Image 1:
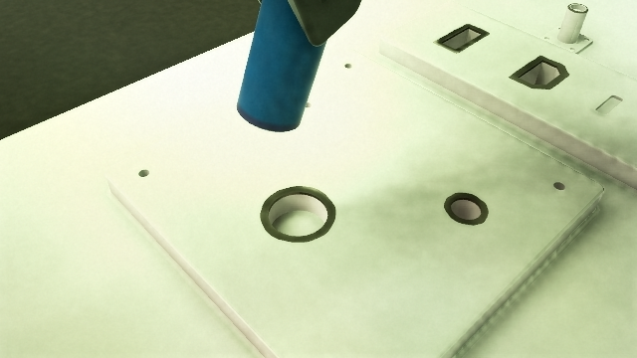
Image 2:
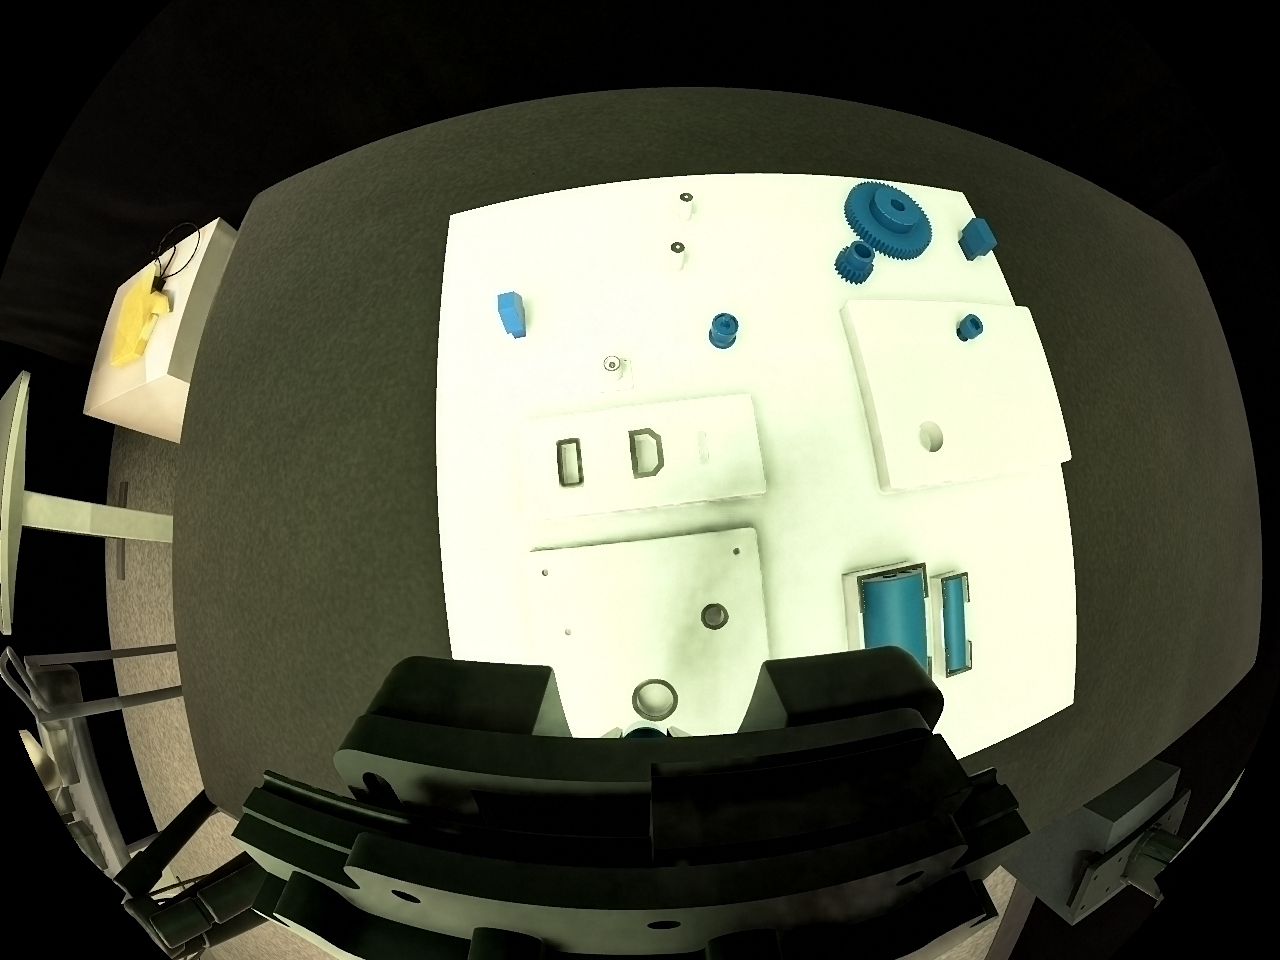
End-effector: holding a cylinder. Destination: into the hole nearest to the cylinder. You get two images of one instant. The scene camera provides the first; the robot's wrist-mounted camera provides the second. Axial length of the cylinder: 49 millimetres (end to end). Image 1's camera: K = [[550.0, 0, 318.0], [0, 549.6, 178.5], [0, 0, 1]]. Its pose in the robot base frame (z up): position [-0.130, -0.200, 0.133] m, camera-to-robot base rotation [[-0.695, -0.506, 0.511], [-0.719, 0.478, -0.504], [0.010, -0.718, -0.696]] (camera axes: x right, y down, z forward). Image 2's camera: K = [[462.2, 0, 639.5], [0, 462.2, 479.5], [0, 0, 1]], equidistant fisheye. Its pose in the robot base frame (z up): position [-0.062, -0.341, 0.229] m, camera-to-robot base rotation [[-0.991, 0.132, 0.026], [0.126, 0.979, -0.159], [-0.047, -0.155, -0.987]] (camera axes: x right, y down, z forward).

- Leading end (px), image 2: (643, 739)
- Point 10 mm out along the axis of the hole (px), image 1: (297, 188)
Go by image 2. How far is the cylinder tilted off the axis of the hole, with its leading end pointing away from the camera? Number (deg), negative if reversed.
18.5
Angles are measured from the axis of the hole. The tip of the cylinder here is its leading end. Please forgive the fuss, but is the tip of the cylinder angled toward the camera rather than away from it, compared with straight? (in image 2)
No
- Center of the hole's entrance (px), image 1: (298, 213)
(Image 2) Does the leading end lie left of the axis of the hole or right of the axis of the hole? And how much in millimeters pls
Left, 4 mm
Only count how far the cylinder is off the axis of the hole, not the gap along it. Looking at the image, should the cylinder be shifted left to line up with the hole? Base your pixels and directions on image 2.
No
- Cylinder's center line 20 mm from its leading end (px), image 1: (289, 39)
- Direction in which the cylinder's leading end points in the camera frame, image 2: [-0.01, 0.46, 0.89]
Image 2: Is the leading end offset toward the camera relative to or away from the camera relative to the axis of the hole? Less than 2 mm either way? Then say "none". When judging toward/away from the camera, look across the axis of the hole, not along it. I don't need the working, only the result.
Away
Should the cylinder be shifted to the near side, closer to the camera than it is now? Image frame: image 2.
Yes
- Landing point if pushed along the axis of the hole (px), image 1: (274, 213)
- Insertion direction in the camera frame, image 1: [-0.01, 0.72, 0.70]
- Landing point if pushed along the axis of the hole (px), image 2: (646, 710)
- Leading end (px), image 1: (268, 114)
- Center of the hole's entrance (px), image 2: (655, 700)
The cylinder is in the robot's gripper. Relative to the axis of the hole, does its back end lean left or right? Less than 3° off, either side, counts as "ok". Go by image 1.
Right
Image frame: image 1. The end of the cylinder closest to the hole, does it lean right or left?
It leans left.
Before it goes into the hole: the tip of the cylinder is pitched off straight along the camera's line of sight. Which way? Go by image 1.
Toward the lens
